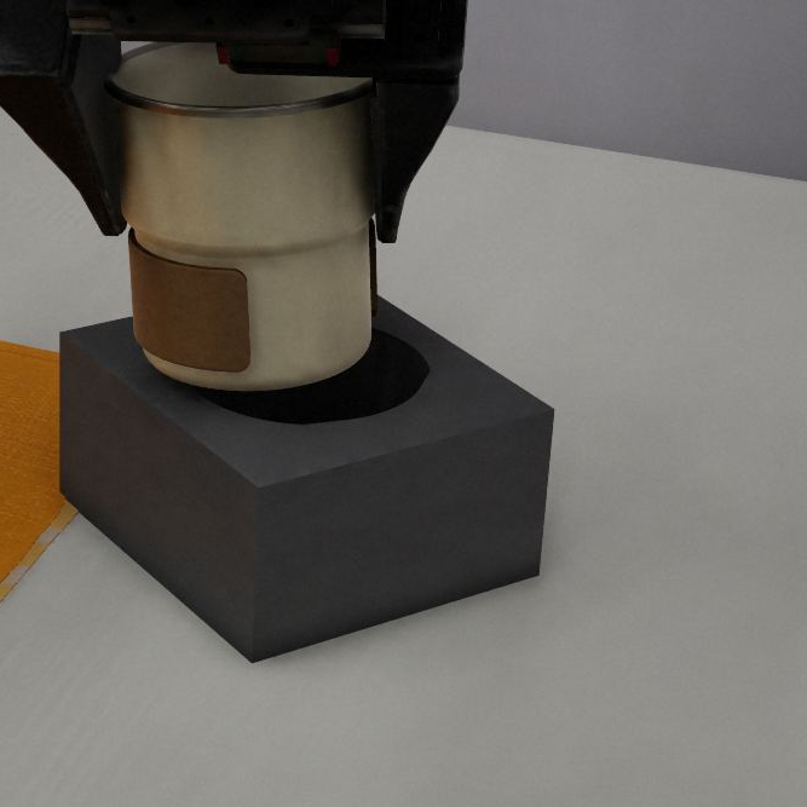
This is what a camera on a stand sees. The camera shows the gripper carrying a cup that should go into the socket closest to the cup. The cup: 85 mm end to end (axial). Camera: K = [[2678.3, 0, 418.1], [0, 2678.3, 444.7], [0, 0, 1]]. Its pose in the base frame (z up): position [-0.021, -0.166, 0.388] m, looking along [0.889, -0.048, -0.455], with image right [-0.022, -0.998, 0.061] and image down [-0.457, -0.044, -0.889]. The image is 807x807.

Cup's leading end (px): (257, 352)
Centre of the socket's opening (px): (306, 368)
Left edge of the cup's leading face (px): (148, 355)
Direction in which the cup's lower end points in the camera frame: [0.01, 0.91, 0.41]
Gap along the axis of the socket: 0.47 cm
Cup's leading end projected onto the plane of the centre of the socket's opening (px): (256, 367)
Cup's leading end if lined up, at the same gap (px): (307, 353)
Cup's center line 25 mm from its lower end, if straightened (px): (260, 272)
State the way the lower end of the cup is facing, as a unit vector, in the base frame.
[-0.05, -0.07, -1.00]
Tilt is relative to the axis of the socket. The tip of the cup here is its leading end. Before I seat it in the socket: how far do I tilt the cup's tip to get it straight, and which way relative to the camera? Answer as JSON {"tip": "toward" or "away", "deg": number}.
{"tip": "away", "deg": 3}
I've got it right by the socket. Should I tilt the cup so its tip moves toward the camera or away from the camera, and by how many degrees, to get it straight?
Tip away from the camera, 3°
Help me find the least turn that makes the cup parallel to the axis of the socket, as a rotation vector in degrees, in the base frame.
[4, -3, 0]
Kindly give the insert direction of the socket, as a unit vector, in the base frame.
[0.00, 0.00, -1.00]
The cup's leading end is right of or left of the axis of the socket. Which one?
Left
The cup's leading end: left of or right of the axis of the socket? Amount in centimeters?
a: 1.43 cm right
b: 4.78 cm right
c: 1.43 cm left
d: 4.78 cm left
c
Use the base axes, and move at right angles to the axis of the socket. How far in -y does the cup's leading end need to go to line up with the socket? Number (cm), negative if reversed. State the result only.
1.43
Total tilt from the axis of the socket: 5°
